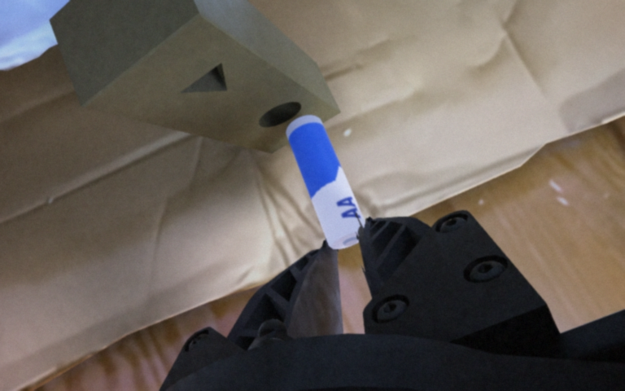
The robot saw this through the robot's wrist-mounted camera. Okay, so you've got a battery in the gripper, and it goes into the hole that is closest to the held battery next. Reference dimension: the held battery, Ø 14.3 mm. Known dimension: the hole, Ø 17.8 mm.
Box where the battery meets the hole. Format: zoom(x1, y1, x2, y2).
zoom(190, 40, 420, 270)
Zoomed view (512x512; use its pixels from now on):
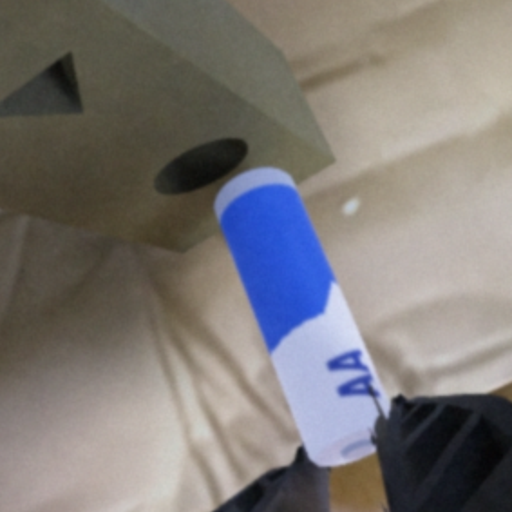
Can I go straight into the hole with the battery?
Not yet. Tilt the battery's rear end 3 degrees right and 15 degrees away from the camera, pivoting on its leading end. Move the battery 6.2 mm left. Then slide it straight in.
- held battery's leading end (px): (252, 192)
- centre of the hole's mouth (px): (201, 167)
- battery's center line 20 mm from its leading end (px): (291, 287)
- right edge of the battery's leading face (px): (290, 175)
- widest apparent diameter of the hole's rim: 102 px
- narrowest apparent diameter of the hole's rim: 40 px
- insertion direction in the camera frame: [-0.41, -0.89, 0.18]
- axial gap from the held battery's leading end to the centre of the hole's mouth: 8.0 mm
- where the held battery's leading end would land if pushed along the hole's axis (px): (233, 152)
